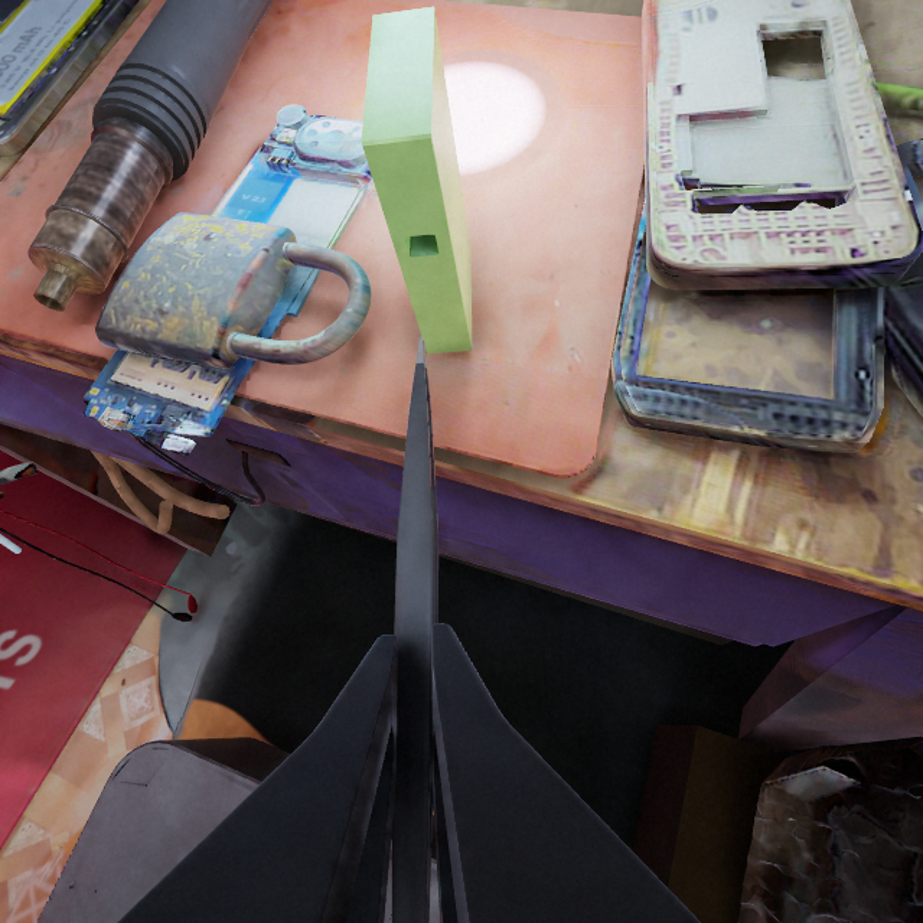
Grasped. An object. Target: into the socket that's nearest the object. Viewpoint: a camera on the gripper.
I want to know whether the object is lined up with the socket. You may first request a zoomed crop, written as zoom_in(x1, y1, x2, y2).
zoom_in(160, 170, 520, 530)
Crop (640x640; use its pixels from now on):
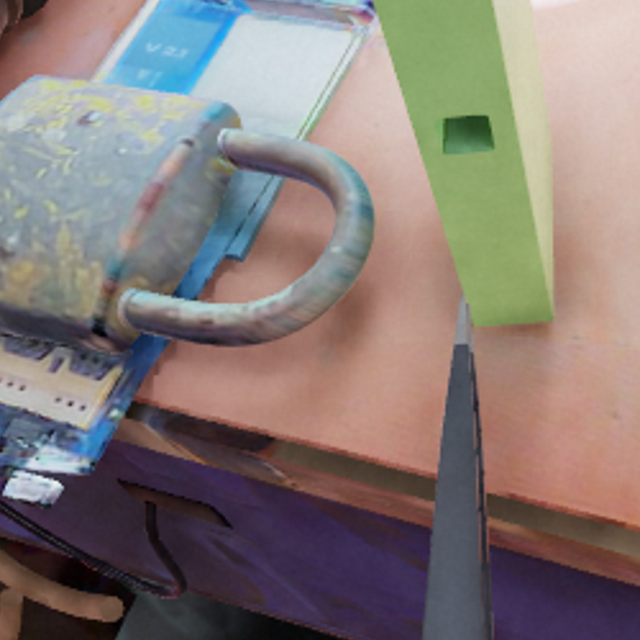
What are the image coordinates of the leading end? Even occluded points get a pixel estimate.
(465, 300)
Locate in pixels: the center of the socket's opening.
(465, 135)
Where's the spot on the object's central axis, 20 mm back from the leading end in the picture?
(461, 448)
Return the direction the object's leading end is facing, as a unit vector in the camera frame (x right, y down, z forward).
[0.00, -0.95, 0.33]
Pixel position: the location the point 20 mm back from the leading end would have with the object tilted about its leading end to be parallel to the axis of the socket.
(461, 442)
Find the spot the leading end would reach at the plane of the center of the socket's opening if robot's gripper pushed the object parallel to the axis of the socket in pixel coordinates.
(469, 147)
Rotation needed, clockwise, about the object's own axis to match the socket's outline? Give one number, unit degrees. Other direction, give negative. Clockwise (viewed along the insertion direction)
6
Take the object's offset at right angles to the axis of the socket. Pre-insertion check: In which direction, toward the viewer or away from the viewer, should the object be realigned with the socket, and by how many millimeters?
Toward the viewer, 2.2 mm
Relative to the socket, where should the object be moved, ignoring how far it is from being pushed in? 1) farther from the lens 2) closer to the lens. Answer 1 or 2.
2
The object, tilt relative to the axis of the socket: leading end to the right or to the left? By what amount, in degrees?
0°
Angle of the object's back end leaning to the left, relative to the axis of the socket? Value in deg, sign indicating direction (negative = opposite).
0
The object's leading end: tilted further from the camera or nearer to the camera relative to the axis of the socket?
Nearer
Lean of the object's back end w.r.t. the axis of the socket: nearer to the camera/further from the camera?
Further
